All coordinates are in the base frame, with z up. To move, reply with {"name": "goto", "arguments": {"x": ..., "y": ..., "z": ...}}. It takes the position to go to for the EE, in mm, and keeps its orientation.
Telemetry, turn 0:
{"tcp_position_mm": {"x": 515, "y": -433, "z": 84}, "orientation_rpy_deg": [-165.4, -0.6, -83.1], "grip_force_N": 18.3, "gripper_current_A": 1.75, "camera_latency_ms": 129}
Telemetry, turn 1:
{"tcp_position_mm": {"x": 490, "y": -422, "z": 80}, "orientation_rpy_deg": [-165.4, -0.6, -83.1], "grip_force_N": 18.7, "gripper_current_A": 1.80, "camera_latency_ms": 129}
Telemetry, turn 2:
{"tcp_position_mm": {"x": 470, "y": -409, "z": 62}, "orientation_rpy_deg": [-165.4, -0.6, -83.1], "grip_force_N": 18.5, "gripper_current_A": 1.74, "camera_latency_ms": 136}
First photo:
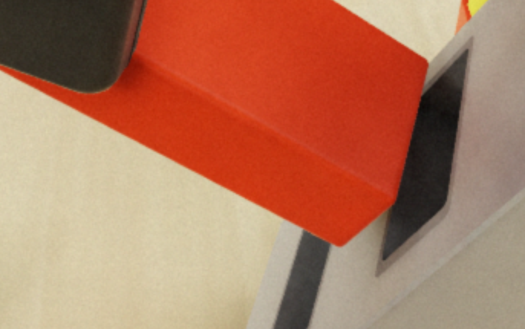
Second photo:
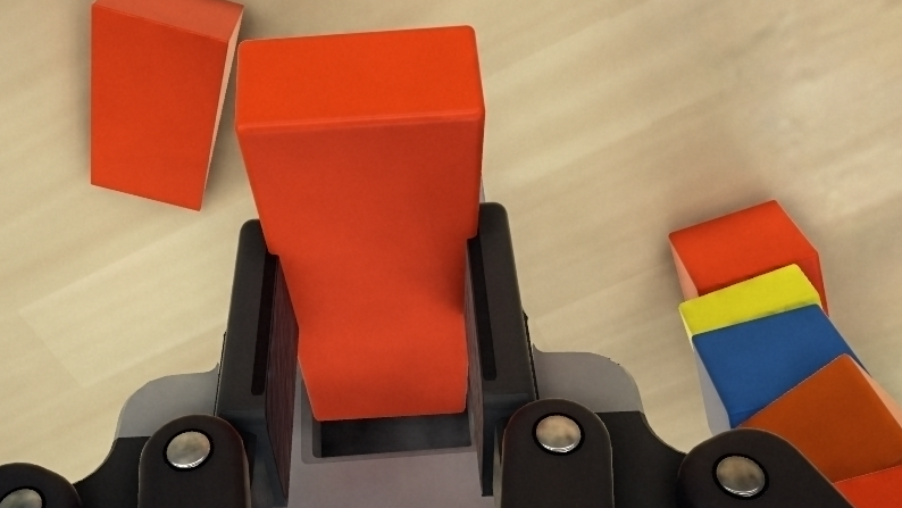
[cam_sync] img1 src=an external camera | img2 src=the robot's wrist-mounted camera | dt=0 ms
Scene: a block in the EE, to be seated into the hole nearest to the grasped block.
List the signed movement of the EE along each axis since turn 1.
{"x": -20, "y": 13, "z": -18}
